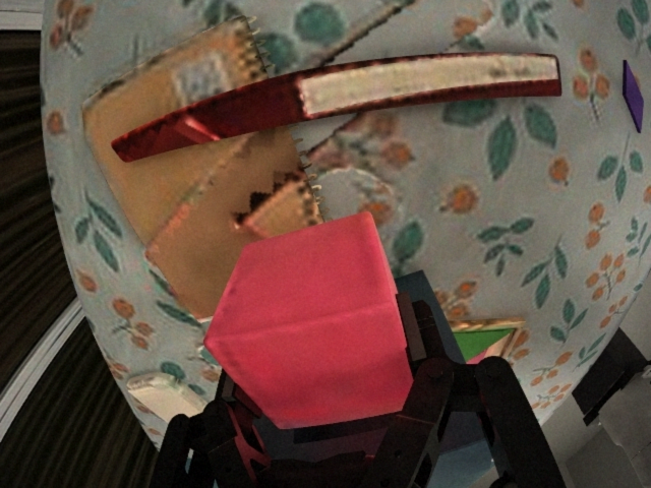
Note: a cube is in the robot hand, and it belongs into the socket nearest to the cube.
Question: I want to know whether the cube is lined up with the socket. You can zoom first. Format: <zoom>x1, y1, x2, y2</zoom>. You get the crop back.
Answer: <zoom>180, 128, 540, 488</zoom>
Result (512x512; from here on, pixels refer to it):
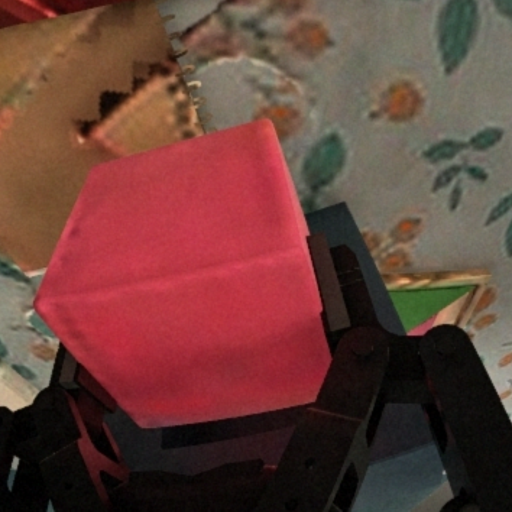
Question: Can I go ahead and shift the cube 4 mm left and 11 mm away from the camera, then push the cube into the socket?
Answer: Yes. It's already straight, so go ahead.
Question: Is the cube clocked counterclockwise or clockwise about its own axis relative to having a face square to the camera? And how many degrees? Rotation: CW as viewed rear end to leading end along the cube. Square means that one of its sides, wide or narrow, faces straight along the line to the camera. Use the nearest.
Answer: clockwise, 17°
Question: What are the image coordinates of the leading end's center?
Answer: (238, 336)
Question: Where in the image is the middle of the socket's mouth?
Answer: (242, 365)
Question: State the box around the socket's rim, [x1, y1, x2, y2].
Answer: [161, 287, 341, 449]
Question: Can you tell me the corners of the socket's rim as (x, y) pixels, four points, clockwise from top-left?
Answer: (169, 325), (309, 287), (341, 413), (161, 449)
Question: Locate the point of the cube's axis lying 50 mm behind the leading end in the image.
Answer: (194, 241)
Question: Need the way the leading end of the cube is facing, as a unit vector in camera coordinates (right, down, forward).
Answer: [0.31, 0.83, 0.47]
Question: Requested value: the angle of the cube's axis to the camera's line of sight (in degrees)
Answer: 40°
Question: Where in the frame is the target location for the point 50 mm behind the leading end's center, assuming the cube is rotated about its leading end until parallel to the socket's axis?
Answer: (190, 240)
